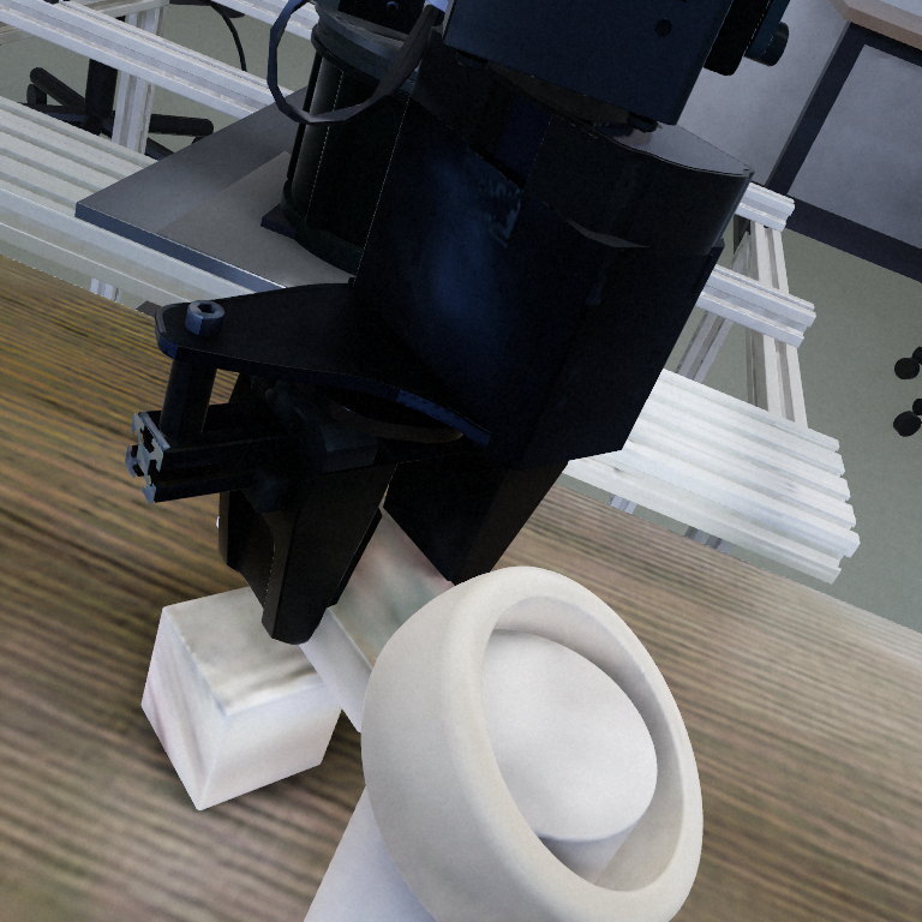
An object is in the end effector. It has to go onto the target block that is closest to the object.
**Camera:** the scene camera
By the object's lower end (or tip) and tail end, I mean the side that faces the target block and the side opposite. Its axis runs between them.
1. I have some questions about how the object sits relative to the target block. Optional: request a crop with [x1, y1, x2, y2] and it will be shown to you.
[100, 300, 650, 850]
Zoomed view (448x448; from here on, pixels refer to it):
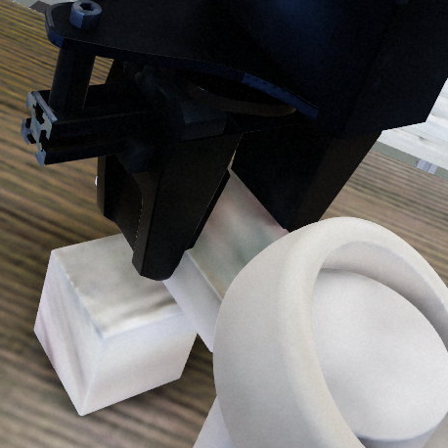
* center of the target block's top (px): [131, 275]
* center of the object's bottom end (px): [197, 249]
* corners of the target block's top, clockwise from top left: [49, 247], [154, 222], [212, 302], [103, 337]
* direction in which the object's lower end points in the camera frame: [-0.32, 0.78, 0.53]
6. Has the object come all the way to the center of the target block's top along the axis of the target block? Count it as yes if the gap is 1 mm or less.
yes
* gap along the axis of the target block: 0.2 mm
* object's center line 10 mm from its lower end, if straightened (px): [207, 220]
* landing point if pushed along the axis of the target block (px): [196, 249]
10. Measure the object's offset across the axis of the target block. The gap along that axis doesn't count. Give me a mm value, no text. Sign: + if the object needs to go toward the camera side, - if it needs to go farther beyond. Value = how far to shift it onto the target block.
15.2
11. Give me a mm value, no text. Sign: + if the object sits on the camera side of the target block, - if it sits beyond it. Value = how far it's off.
-15.2
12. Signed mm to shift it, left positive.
13.1 mm
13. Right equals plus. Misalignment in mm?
13.1 mm
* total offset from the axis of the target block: 20.1 mm
